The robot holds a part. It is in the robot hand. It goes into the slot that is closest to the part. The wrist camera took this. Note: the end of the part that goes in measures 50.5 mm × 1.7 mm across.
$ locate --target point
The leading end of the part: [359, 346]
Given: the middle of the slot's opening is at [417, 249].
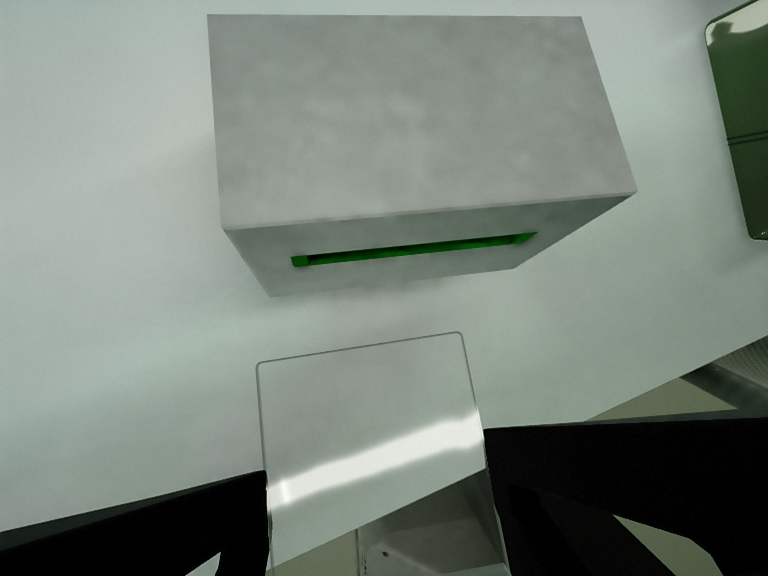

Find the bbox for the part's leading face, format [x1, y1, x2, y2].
[256, 330, 460, 362]
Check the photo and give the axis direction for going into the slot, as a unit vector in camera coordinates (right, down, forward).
[-0.15, -0.96, 0.22]
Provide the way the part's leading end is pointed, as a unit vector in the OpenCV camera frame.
[-0.15, -0.96, 0.22]
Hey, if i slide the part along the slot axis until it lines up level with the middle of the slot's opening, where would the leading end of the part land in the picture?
[347, 258]
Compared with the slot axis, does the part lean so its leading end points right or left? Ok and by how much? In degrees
0.0 degrees
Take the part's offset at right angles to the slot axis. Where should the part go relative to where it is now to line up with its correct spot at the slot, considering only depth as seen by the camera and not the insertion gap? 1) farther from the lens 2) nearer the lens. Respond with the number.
1
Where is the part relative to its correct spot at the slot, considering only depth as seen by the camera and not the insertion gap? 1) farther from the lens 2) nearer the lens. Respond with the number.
2
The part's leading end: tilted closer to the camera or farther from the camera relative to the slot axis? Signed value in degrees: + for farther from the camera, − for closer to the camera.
+0.4
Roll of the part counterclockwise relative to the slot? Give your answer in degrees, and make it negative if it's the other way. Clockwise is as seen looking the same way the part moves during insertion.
+7.3
